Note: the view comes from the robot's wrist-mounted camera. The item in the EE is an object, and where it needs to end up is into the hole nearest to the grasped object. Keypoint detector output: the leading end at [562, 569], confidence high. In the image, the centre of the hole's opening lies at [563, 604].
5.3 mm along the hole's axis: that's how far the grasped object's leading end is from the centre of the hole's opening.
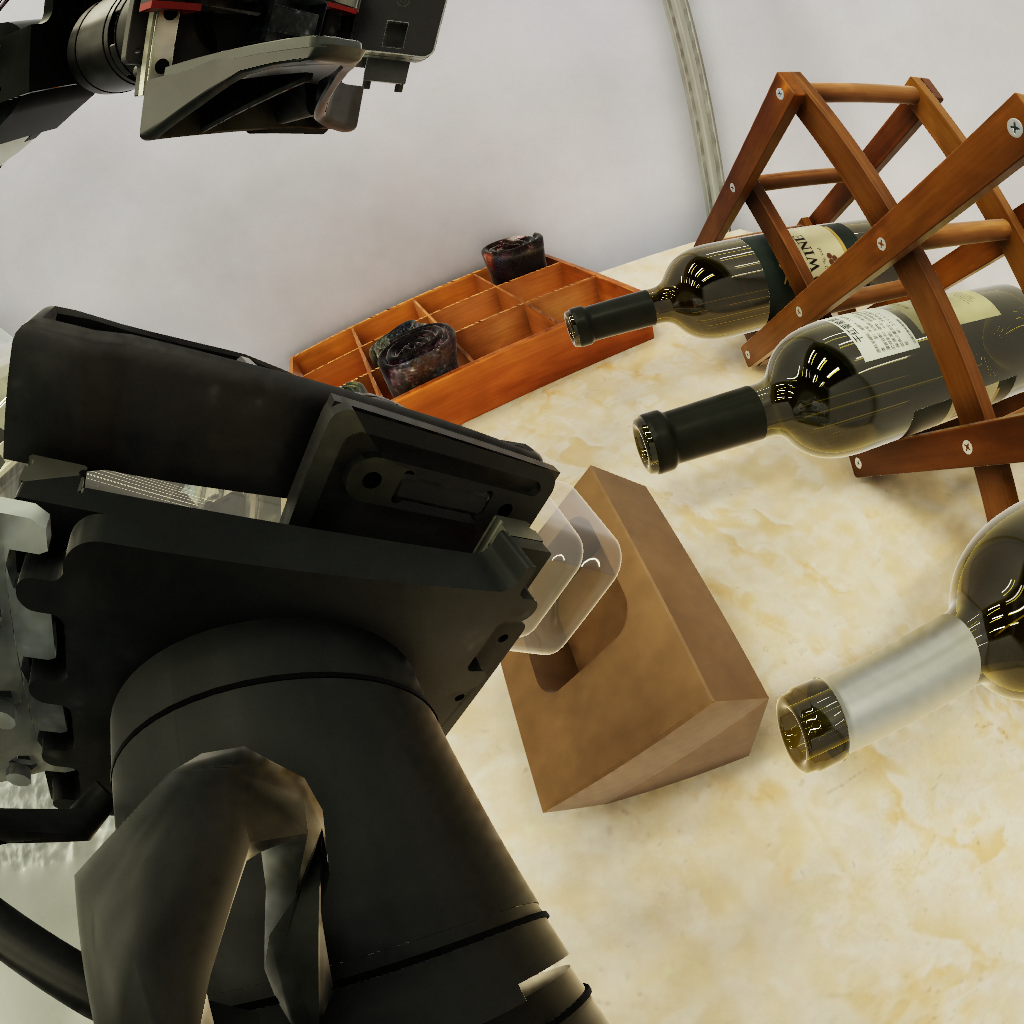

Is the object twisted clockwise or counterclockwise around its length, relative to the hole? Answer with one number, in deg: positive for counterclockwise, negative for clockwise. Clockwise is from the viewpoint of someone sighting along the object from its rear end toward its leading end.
+10
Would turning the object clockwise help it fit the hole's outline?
Yes.
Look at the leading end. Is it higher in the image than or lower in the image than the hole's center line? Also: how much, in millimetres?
higher, 13.9 mm
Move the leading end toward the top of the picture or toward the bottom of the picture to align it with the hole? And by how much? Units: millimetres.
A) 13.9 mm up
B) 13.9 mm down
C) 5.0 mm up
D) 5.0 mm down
B
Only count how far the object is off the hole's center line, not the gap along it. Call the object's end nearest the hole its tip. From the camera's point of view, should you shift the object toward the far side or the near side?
The far side
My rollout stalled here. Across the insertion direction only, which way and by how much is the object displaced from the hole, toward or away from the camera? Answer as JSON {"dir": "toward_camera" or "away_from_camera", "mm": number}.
{"dir": "toward_camera", "mm": 1.6}
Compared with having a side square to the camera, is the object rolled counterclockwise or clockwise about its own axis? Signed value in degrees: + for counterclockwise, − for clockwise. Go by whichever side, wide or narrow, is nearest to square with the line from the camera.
-31
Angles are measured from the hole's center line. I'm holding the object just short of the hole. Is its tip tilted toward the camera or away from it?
Away from the camera.
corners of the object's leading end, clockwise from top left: [569, 481], [633, 559], [553, 662], [507, 576]
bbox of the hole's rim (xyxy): [509, 504, 636, 703]
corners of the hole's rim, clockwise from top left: [581, 504], [636, 619], [543, 703], [509, 593]
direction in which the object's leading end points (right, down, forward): [0.80, 0.25, 0.54]
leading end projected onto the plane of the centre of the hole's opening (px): [572, 571]
